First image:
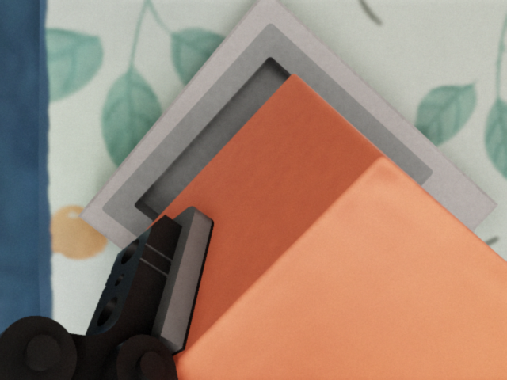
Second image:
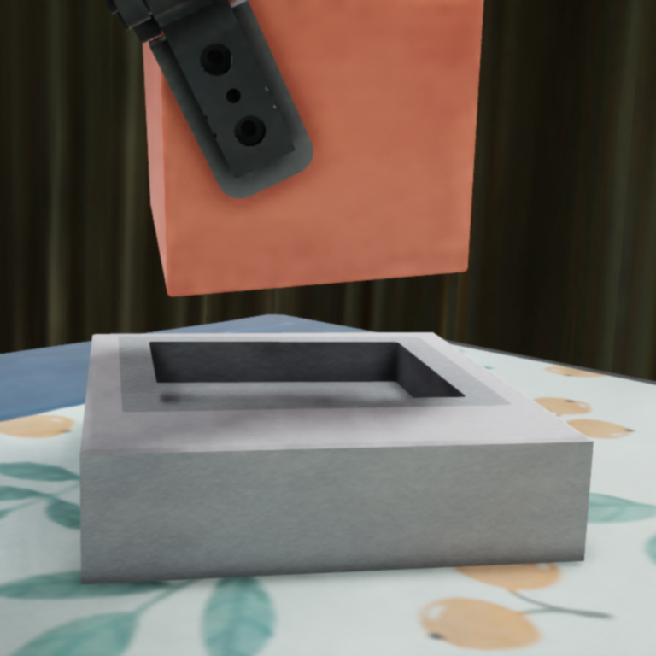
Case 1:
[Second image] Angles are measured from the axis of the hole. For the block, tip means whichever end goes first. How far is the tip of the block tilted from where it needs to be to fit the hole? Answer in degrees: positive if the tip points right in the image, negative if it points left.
+2.7°

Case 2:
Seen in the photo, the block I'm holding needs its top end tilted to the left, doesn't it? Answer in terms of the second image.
No

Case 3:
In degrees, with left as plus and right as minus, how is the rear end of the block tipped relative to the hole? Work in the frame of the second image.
+2.7°

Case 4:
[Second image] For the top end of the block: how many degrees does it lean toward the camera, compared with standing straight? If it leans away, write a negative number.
+14.2°

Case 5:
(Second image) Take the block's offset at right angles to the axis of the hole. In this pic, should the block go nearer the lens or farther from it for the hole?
Farther

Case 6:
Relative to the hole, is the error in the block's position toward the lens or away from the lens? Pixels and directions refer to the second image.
Toward the lens

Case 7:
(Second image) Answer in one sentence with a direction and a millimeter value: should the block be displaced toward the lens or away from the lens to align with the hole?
It should be displaced 3.7 mm away from the lens.
